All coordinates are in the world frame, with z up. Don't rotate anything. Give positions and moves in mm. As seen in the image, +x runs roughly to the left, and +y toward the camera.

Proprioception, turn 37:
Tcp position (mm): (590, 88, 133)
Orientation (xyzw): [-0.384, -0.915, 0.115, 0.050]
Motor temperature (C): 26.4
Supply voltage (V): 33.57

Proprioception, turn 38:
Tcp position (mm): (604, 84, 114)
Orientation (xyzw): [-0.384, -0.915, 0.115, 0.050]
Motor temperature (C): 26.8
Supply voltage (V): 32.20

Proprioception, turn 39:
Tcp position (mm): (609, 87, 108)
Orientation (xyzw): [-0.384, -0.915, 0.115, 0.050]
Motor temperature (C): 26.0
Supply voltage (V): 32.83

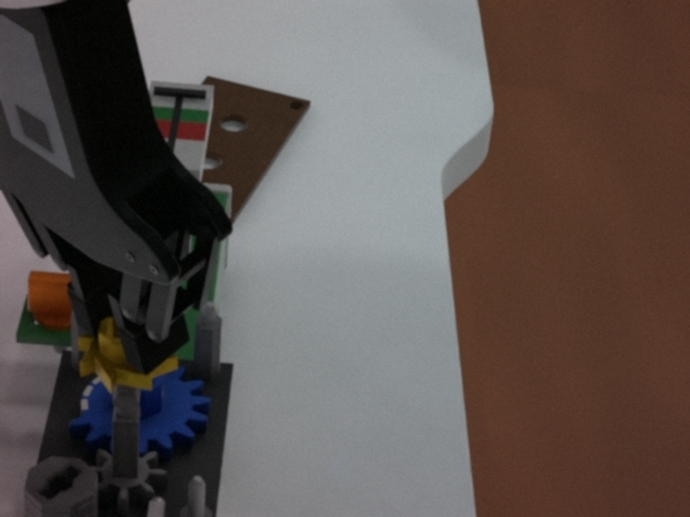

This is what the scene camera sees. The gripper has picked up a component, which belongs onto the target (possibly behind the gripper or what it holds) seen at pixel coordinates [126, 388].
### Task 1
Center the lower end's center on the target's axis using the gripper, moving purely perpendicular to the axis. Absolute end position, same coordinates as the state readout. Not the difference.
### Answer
(609, 87, 108)

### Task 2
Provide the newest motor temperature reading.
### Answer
26.0 C

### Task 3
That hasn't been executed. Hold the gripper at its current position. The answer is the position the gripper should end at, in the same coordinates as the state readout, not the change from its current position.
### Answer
(609, 87, 108)

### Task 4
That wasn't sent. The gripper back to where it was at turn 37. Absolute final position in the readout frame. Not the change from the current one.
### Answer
(590, 88, 133)
